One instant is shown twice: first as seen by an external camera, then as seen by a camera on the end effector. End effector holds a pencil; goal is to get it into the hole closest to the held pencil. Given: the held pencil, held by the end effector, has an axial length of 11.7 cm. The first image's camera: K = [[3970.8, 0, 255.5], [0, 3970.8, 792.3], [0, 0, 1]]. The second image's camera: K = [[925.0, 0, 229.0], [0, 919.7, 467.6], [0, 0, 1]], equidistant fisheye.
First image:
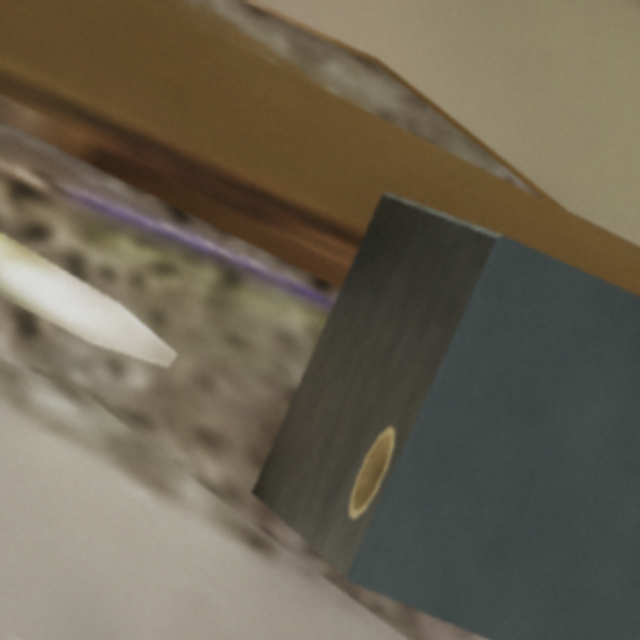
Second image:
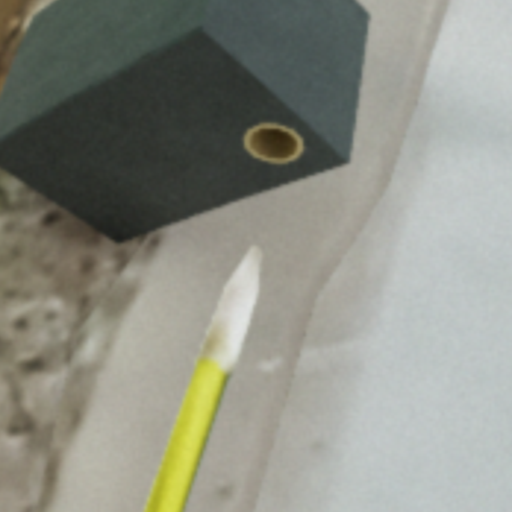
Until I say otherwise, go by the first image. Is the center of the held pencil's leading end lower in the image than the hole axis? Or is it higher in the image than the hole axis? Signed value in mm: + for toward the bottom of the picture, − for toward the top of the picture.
-2.8
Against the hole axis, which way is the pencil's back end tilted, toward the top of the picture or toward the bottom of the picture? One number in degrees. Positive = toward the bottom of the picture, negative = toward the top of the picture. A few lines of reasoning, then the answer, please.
Leading end at (173,360)
10 mm back along its center line: (94,316)
If it were straight, that would be at (90,325)
The difference has a component of 9.4 px toward the top of the picture
At about 9.11 px/mm, that's 9.4 / 9.11 = 1.0 mm
Its back end leans asin(1.0 / 10) = 6° that way, so its leading end points toward the bottom of the picture
=> -6
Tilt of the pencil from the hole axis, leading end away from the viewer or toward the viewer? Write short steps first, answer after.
If it were straight, the pencil would be seen about 80° from end-on
It's seen about 84° from end-on
Its back end leans 84 - 80 = 4° away from the viewer, so its leading end points toward the viewer
=> Toward
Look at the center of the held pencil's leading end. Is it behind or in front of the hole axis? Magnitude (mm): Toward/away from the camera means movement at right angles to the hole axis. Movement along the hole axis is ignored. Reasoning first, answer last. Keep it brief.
The first image: leading end at (173,360), hole at (371,472)
The second image: leading end at (256,249), hole at (273,143)
Let g be the gap along the axis, d the offset away from the first image's camera, and s the offset downward in the first image
s ≈ -2.8 mm
In the first image it looks 25.1 mm out along the axis: 0.97 g + 0.23 d = 25.1
In the second image it looks 0.6 mm across the axis (right is positive): -0.66 d + 0.75 s = 0.6
Solving: g = 26.8 mm, d = -4.1 mm
=> 4.1 mm in front
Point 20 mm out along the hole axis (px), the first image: (212,404)
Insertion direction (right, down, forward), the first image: [0.90, 0.36, 0.24]
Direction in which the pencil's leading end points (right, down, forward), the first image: [0.87, 0.47, 0.17]
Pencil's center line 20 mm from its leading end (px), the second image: (220,350)
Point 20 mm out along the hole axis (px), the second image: (256,230)
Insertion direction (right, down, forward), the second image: [0.17, -0.94, 0.30]
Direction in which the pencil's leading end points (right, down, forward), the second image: [0.30, -0.90, 0.31]
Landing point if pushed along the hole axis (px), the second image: (279,128)
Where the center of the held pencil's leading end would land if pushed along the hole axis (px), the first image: (389,453)
